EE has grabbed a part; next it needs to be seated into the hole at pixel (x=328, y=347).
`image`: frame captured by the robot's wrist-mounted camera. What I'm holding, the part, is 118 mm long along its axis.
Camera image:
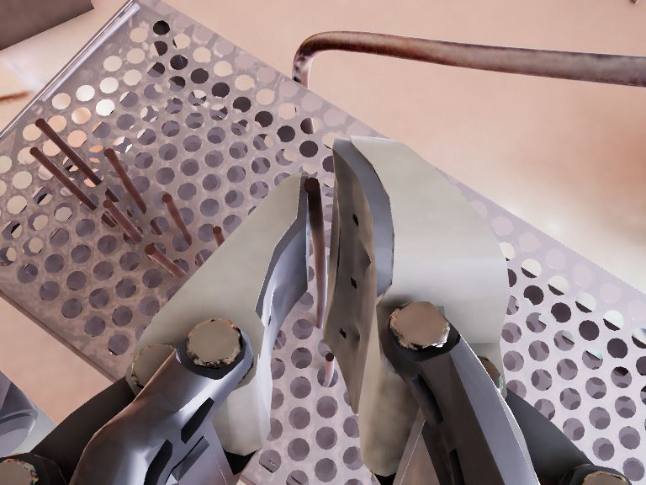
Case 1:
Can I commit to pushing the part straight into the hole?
No. Tilt the part's rear end 3° down in the image, pivoting on its lower end. Shift the part 0.33 cm right and 0.83 cm down in the image. Then slide it straight in.
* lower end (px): (319, 325)
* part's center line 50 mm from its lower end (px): (317, 287)
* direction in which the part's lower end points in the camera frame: [0.01, 0.36, 0.93]
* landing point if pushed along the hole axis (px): (319, 325)
